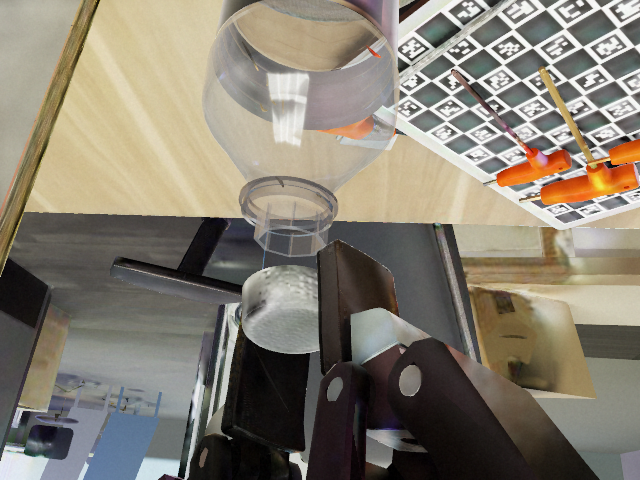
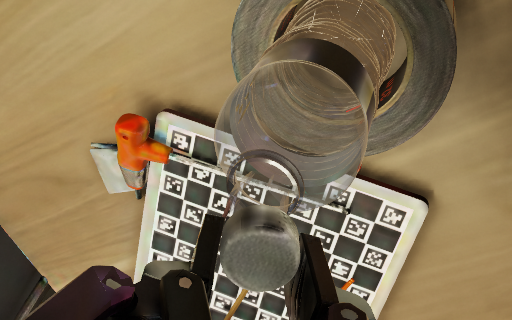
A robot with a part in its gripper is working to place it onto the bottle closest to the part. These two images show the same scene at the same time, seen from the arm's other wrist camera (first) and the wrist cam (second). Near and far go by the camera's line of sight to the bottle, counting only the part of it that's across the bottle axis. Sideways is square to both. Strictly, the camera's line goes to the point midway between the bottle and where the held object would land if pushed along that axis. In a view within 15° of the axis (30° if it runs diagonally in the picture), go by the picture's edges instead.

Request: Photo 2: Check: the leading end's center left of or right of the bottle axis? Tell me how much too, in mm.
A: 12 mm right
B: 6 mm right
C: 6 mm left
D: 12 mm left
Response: B
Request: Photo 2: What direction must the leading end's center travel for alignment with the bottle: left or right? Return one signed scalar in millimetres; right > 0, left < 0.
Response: -6
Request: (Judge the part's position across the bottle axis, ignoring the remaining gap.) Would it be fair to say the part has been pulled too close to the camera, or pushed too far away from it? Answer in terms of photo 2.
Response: pulled
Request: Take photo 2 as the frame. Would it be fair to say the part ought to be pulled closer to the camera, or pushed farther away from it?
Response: pushed
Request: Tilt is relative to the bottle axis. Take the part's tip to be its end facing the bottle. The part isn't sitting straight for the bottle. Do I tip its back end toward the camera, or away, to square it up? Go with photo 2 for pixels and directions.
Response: Away
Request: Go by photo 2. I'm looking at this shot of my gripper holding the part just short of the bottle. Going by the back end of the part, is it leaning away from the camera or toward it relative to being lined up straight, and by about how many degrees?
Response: Toward the camera, 7°
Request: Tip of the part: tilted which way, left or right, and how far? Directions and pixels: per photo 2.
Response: 14° to the left
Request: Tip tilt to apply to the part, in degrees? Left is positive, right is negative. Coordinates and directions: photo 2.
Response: -14°
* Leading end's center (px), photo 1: [291, 294]
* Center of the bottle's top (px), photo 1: [290, 242]
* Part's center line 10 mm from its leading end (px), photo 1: [291, 326]
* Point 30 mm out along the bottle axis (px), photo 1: [278, 343]
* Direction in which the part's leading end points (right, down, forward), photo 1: [-0.01, -0.77, 0.64]
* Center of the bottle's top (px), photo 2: [256, 207]
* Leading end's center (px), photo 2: [260, 238]
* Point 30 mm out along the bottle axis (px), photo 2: [231, 258]
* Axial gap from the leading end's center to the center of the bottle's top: 18 mm
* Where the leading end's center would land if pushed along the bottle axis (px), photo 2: [273, 209]
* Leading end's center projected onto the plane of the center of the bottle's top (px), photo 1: [298, 234]
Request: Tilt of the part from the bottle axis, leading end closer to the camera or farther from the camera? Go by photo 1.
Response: Farther
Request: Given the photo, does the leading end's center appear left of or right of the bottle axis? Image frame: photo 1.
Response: Right
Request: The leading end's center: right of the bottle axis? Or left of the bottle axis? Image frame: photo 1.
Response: Right
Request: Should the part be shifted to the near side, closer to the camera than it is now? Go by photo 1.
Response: No
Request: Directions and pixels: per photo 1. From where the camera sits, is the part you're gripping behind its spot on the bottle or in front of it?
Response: In front
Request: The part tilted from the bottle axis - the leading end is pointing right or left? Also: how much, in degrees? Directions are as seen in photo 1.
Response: 4° left
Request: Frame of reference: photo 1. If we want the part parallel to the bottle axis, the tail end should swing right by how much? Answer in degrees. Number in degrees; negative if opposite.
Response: -4
